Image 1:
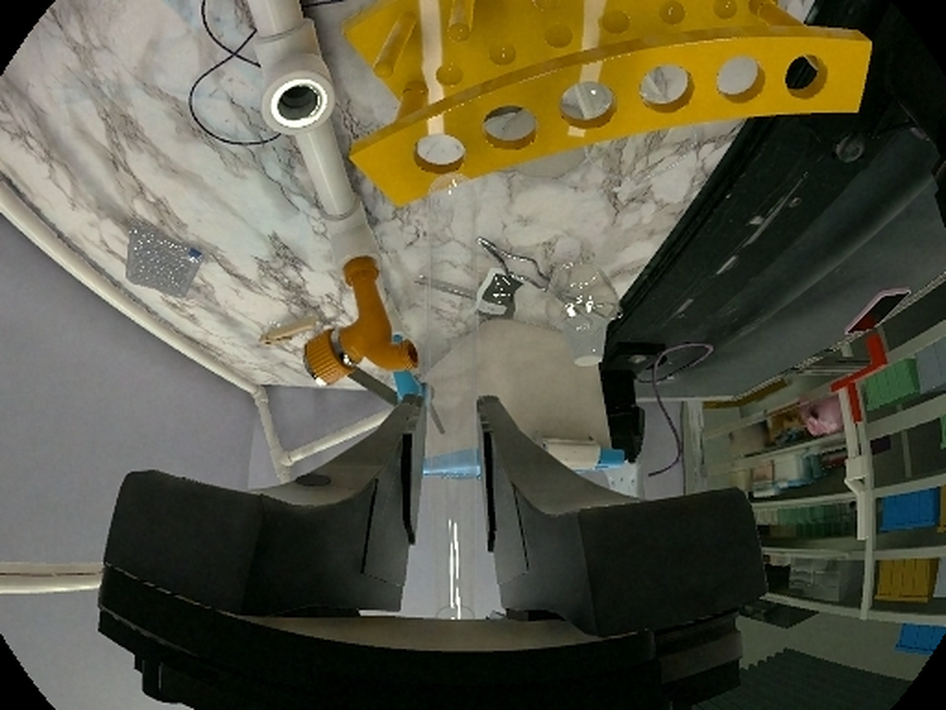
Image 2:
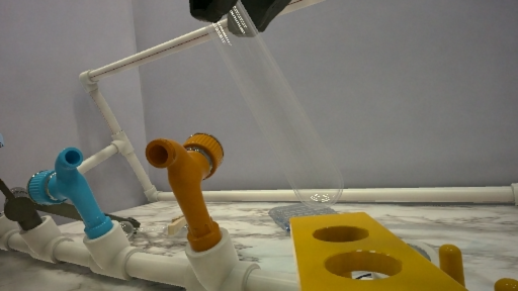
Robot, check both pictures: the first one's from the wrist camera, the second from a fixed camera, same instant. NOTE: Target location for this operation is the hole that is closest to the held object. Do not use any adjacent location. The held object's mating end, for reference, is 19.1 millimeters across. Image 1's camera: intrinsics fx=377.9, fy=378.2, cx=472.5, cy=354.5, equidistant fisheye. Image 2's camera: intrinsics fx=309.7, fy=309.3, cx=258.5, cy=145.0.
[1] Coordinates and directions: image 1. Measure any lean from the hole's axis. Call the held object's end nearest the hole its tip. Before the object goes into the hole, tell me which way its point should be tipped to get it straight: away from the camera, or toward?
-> Away
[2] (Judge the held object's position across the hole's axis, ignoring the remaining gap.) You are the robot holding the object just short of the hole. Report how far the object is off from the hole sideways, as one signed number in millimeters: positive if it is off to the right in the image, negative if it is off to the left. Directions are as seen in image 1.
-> +6.3 mm
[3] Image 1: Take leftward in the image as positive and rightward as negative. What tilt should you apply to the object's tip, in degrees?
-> -3°
